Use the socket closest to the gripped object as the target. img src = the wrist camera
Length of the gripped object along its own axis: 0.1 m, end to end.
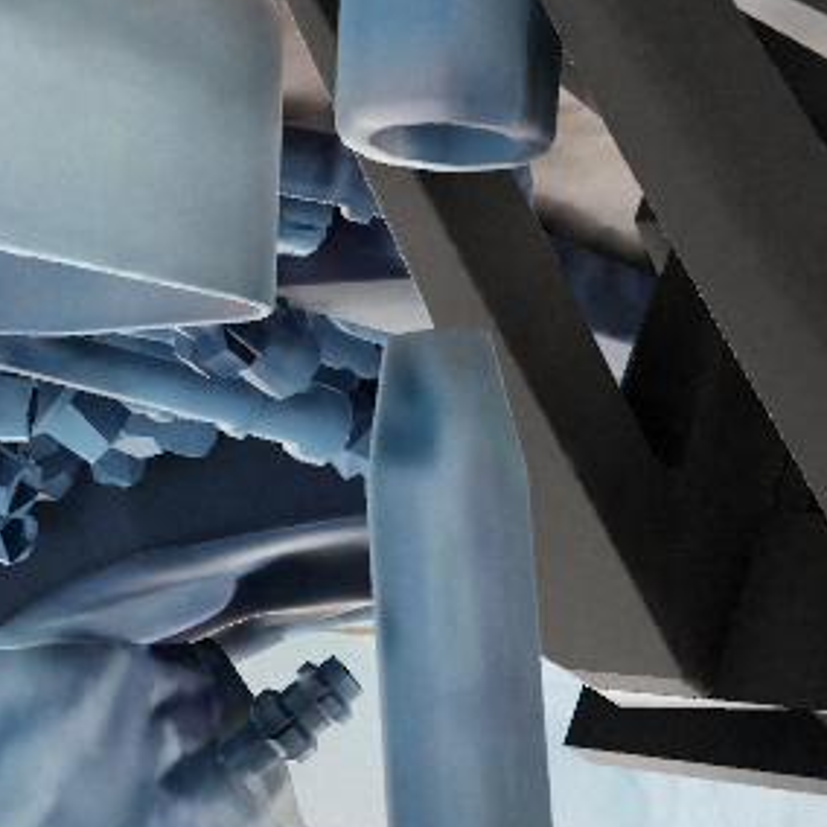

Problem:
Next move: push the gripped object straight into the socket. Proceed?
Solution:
Not yet. Swing the gripped object's back end 6.7 degrees left, pivoting on its leading end. Move the gripped object 7.8 mm away from the camera. Then slide it straight in.

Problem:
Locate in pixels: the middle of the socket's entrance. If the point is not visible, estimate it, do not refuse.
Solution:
(445, 144)

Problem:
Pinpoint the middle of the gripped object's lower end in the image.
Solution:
(436, 336)

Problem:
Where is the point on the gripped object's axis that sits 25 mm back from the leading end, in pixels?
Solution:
(463, 727)

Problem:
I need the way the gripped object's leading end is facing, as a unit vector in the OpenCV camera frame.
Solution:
[-0.07, -1.00, 0.02]

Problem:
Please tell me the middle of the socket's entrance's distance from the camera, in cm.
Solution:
12.1 cm

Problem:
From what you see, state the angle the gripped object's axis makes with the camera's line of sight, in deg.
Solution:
81.7 degrees

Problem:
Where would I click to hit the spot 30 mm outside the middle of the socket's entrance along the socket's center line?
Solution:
(423, 580)

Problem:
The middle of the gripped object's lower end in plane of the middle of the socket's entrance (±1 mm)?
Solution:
No

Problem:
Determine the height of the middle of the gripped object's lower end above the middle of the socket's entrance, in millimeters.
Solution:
14.5 mm

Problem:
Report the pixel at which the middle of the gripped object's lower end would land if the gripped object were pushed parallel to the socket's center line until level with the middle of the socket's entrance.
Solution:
(447, 111)
